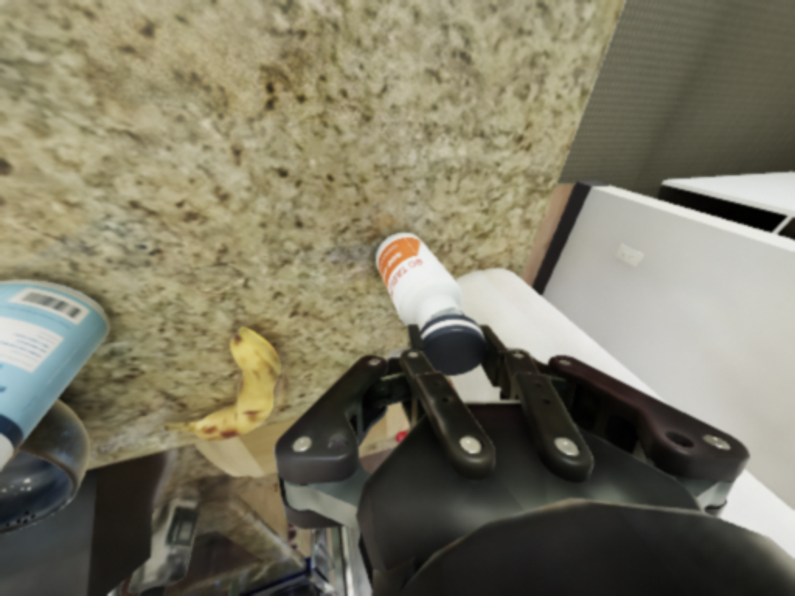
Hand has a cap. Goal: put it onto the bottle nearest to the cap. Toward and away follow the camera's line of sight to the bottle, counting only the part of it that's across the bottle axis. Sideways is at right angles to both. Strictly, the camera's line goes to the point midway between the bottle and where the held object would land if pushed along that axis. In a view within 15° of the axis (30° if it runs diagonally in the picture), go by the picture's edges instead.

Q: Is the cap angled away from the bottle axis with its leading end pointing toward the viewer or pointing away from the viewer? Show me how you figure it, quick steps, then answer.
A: Leading end at (449, 337)
10 mm back along its center line: (452, 349)
If it were straight, that would be at (456, 349)
The difference has a component of 1.5 px toward the viewer
At about 0.96 px/mm, that's 1.5 / 0.96 = 1.6 mm
Its tail end leans asin(1.6 / 10) = 9° that way, so its leading end points away from the viewer
=> Away
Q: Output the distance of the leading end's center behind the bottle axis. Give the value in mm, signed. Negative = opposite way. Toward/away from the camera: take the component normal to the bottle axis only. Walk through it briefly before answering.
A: Leading end at (449, 337), bottle at (444, 325)
Gap along the axis ≈ 15.6 mm
Pushed straight on, it lands at (439, 321)
Its miss has a component of 6.1 px toward the viewer
Scale that way ≈ 0.95 px/mm
Offset = 6.1 / 0.95 = 6.4 mm
=> -6.4
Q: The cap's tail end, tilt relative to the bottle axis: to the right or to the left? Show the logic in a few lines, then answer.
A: Leading end at (449, 337)
10 mm back along its center line: (452, 349)
If it were straight, that would be at (456, 349)
The difference has a component of 4.0 px to the left
At about 1.67 px/mm, that's 4.0 / 1.67 = 2.4 mm
Its tail end leans asin(2.4 / 10) = 14° that way, so its leading end points to the right
=> Left
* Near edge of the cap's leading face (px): (437, 316)
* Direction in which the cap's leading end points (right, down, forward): [0.00, -0.59, 0.81]
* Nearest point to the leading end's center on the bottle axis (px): (454, 341)
